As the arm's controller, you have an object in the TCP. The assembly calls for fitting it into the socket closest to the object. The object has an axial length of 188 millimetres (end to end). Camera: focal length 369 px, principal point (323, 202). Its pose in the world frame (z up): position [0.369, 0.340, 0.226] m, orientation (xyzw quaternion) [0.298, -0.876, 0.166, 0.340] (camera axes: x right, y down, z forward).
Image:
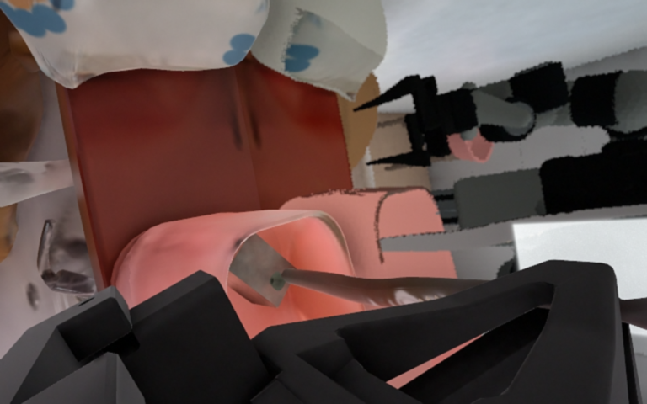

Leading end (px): (287, 275)
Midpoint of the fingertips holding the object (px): (586, 281)
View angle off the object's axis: 26.6°
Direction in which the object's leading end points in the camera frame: [-0.52, 0.09, 0.85]

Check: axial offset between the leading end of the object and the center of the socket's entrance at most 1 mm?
No
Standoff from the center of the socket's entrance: 6.9 mm
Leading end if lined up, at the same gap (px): (285, 282)
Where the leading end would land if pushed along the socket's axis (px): (280, 275)

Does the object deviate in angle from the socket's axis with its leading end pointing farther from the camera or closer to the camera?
Farther

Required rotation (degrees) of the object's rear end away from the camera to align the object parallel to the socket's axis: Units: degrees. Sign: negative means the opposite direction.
12.3

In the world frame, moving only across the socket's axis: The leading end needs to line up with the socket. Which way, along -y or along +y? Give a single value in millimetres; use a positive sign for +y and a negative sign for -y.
3.8

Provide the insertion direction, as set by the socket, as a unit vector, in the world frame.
[0.00, 0.00, -1.00]

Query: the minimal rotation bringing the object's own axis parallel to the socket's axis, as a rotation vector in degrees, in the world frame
[8, -10, 0]

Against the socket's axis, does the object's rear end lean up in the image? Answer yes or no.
No

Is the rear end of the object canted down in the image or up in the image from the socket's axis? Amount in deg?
2.6° down

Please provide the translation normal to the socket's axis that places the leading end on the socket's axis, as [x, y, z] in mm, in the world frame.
[-0.5, 3.8, 0.0]

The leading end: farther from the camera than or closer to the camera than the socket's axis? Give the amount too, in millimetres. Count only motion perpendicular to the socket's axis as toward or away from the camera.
1.3 mm farther
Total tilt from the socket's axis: 12.6°
